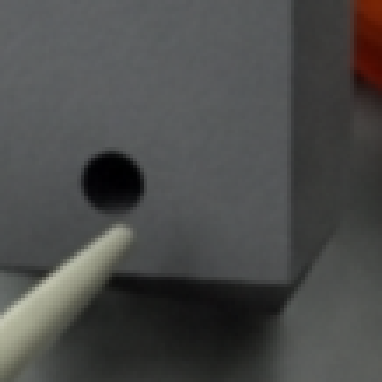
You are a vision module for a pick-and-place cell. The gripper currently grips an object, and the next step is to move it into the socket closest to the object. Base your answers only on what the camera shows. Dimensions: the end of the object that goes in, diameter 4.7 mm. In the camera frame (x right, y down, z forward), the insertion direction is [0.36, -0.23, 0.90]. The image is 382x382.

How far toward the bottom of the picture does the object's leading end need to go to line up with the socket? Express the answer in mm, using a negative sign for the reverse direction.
-3.3

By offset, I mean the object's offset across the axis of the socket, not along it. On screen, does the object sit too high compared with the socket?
No

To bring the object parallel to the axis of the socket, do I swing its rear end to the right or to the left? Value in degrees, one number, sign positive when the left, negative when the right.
-5

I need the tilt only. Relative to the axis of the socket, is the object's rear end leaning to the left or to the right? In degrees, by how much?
left, 5 degrees

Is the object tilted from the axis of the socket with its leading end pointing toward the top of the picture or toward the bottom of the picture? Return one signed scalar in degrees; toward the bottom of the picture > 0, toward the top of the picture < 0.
-5

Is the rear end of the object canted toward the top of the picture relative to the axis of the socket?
no

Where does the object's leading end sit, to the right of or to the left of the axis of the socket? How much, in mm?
right, 3.5 mm

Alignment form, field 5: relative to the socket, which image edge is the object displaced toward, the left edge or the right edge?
Right edge
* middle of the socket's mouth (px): x=112, y=183
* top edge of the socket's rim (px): x=113, y=151
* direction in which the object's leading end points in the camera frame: [0.44, -0.31, 0.84]
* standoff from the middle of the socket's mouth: 8.6 mm
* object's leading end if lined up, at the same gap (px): x=90, y=202
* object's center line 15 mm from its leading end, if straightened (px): x=83, y=276
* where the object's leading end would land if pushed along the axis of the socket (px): x=145, y=218
